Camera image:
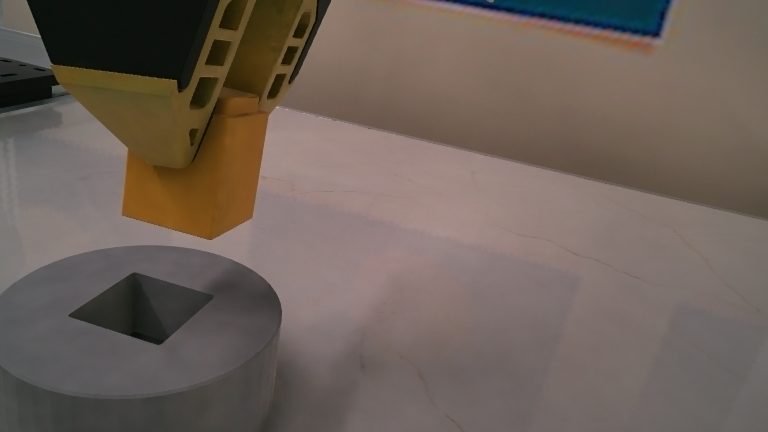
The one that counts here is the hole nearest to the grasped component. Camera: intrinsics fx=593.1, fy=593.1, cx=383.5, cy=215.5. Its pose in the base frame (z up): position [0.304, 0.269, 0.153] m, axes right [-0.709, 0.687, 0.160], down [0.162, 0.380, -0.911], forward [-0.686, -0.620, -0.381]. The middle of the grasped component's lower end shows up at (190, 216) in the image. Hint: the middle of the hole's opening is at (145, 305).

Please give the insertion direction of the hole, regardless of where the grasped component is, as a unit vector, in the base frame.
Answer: [0.00, 0.00, -1.00]
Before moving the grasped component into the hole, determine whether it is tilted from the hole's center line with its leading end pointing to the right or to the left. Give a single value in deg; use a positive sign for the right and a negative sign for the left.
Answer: -4.8
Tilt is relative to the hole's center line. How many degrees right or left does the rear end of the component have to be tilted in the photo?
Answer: 4.8° left.
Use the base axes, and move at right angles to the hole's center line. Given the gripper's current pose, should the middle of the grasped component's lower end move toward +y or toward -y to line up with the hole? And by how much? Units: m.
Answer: +y, 0.002 m
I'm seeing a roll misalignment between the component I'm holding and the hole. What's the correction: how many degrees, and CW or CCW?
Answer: 1.7° CW
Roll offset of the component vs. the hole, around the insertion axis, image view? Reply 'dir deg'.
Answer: ccw 1.7
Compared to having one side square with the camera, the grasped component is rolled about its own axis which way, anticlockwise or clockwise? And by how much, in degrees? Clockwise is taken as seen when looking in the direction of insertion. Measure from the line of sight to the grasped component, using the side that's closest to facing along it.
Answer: clockwise, 27.3 degrees
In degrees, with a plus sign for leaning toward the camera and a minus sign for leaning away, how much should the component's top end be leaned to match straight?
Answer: +5.8°
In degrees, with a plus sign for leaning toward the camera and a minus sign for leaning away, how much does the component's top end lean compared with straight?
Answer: -5.8°
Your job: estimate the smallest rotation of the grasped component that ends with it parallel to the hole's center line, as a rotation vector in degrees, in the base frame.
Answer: [-3, 7, 0]
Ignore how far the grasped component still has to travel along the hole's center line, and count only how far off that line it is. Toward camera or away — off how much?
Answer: 9 mm away from the camera.
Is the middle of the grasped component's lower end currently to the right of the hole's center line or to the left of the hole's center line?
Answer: right
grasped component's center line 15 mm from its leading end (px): (196, 173)
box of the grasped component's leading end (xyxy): [119, 196, 253, 240]
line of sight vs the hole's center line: 57.7 degrees
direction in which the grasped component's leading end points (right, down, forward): [-0.21, 0.94, 0.26]
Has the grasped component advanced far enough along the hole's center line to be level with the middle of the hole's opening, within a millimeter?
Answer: no
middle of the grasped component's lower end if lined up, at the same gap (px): (146, 227)
